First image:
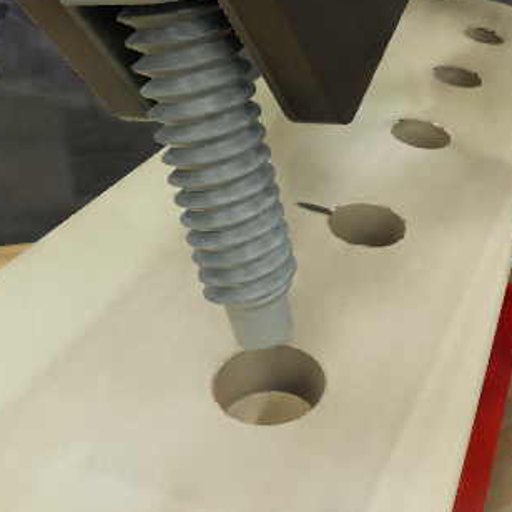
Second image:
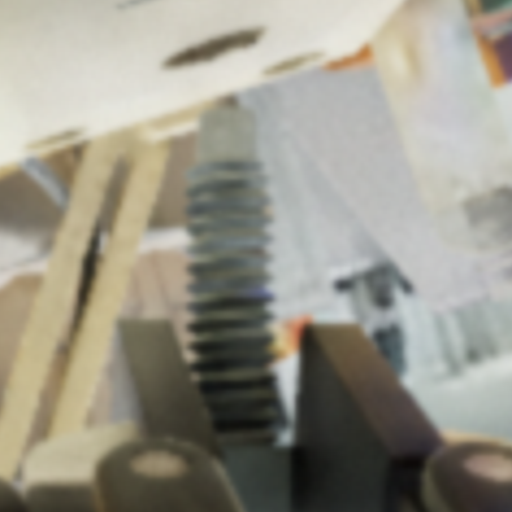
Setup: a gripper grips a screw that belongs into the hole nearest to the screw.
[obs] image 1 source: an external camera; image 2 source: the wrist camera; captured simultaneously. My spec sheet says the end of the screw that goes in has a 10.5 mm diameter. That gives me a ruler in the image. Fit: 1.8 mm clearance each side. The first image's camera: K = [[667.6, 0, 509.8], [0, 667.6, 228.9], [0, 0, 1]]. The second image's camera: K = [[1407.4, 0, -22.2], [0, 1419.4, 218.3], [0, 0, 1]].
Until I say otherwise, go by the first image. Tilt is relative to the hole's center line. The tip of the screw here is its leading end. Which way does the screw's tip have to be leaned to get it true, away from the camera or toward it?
Away

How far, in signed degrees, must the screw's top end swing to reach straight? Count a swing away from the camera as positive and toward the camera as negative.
-11°

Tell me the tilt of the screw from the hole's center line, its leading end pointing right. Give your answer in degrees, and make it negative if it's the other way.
14

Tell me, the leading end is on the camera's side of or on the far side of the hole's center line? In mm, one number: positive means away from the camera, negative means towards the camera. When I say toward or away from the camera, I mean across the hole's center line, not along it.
0
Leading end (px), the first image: (266, 334)
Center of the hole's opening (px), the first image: (271, 381)
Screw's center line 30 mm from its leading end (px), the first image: (203, 103)
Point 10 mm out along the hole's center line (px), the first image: (273, 326)
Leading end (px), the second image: (227, 111)
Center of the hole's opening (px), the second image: (214, 49)
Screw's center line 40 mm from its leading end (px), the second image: (233, 433)
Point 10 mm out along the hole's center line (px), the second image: (238, 124)
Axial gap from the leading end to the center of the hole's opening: 8 mm
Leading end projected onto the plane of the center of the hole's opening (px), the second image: (207, 51)
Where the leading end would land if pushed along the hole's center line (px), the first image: (264, 378)

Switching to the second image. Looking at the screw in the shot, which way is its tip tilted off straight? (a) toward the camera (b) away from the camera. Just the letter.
b

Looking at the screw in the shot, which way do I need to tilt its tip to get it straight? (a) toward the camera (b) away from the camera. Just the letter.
a
